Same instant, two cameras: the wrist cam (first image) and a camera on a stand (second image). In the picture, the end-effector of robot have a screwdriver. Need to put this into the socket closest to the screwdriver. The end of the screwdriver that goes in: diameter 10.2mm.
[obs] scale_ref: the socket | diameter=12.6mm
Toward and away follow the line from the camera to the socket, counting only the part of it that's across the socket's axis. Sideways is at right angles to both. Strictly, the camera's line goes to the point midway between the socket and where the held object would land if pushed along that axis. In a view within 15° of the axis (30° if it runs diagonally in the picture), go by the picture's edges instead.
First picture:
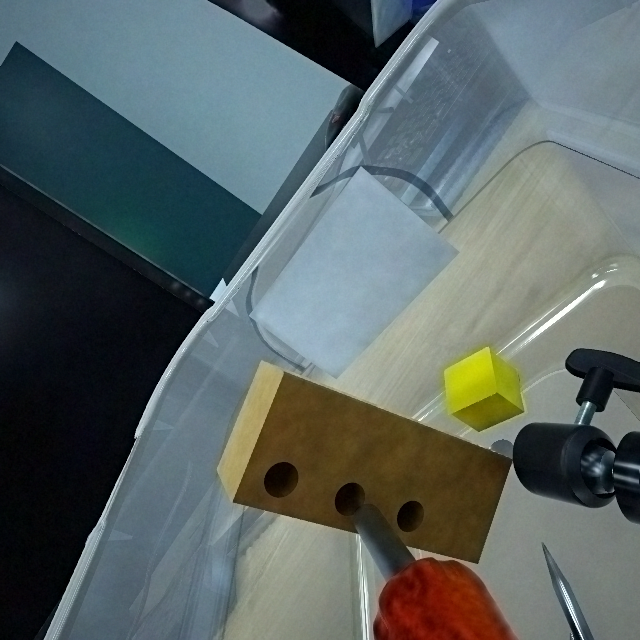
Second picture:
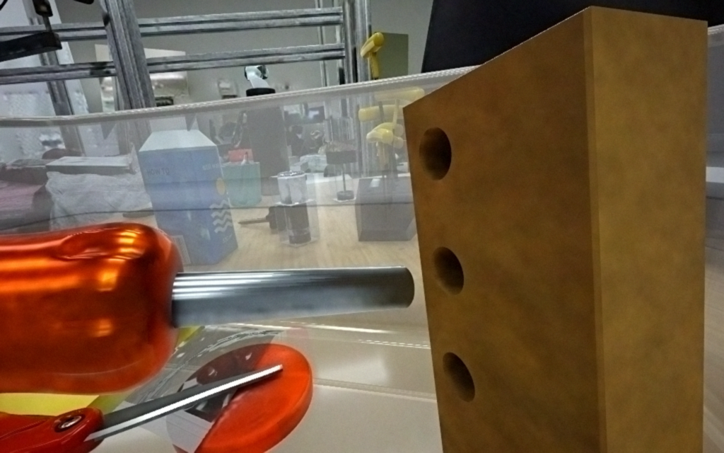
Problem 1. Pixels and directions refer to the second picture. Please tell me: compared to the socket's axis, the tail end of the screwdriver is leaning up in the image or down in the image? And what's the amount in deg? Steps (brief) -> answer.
Leading end at (404,286)
50 mm back along its center line: (167,300)
If it were straight, that would be at (171,355)
The difference has a component of 54.1 px up in the image
At about 5.5 px/mm, that's 54.1 / 5.5 = 9.8 mm
Its tail end leans asin(9.8 / 50) = 11° that way, so its leading end points down in the image
Final answer: 11 deg up
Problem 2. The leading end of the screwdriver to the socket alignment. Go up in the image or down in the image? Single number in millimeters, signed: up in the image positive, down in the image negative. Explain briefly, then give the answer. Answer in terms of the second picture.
Leading end at (404,286), socket at (446,271)
Gap along the axis ≈ 11.7 mm
Pushed straight in, it lands at (443,275)
Its miss has a component of 3.1 px down in the image
Scale that way ≈ 4.01 px/mm
Offset = 3.1 / 4.01 = 0.8 mm
Final answer: 0.8
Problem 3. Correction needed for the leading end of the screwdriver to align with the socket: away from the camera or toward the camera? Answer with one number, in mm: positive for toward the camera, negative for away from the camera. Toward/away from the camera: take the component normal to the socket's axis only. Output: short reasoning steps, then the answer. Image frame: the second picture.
The second picture: leading end at (404,286), socket at (446,271)
The first picture: leading end at (366,517), socket at (350,499)
Let g be the gap along the axis, d the offset away from the second picture's camera, and s the offset downward in the second picture
s ≈ 0.8 mm
In the second picture it looks 10.6 mm out along the axis: 0.82 g + 0.57 d = 10.6
In the first picture it looks 0.6 mm across the axis (down is positive): 0.71 d - 0.7 s = 0.6
Solving: g = 11.8 mm, d = 1.6 mm
Final answer: 1.6
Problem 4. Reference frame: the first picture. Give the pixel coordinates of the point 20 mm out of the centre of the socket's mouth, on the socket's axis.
(376,524)
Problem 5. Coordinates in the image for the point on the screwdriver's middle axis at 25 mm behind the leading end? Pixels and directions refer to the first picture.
(390,554)
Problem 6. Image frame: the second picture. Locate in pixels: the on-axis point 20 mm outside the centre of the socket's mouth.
(376,291)
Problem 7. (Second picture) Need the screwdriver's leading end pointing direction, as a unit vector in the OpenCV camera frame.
[0.93, 0.02, 0.36]
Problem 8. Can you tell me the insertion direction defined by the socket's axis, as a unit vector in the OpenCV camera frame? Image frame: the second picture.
[0.91, -0.18, 0.38]
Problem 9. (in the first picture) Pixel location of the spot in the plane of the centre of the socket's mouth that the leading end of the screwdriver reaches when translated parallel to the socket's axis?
(351,503)
